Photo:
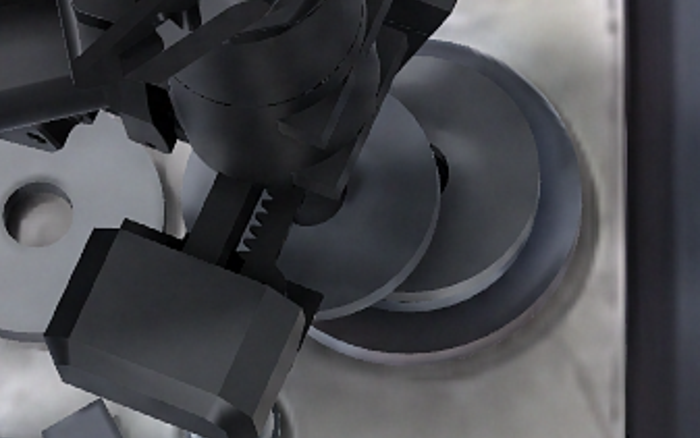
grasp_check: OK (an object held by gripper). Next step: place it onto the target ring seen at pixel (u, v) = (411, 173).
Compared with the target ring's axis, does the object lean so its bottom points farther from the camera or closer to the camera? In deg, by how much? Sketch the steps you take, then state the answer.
Bottom at [312, 200]
10 mm back along its center line: [307, 187]
If it were straight, that would be at [310, 187]
The difference has a component of 0.2 px closer to the camera
At about 3.23 px/mm, that's 0.2 / 3.23 = 0.1 mm
Its top leans asin(0.1 / 10) = 1° that way, so its bottom points farther from the camera
Answer: 1 degree farther
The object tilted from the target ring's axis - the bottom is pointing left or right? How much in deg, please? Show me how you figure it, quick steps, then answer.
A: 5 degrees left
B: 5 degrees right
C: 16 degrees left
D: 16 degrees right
Bottom at [312, 200]
10 mm back along its center line: [307, 187]
If it were straight, that would be at [310, 187]
The difference has a component of 2.9 px left
At about 3.5 px/mm, that's 2.9 / 3.5 = 0.8 mm
Its top leans asin(0.8 / 10) = 5° that way, so its bottom points right
Answer: B
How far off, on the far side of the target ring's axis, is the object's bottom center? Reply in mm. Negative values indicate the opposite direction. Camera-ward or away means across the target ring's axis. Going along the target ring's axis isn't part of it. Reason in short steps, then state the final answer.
Bottom at [312, 200], target ring at [411, 173]
Gap along the axis ≈ 5.2 mm
Pushed straight on, it lands at [313, 206]
Its miss has a component of 19.3 px closer to the camera
Scale that way ≈ 3.2 px/mm
Offset = 19.3 / 3.2 = 6.0 mm
Answer: -6.0
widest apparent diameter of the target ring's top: 255 px
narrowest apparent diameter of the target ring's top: 236 px
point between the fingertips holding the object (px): [312, 203]
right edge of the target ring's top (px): [539, 154]
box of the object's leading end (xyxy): [186, 81, 439, 320]
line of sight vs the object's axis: 23 degrees
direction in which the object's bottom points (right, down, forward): [0.11, 0.35, 0.93]
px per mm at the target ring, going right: 3.5
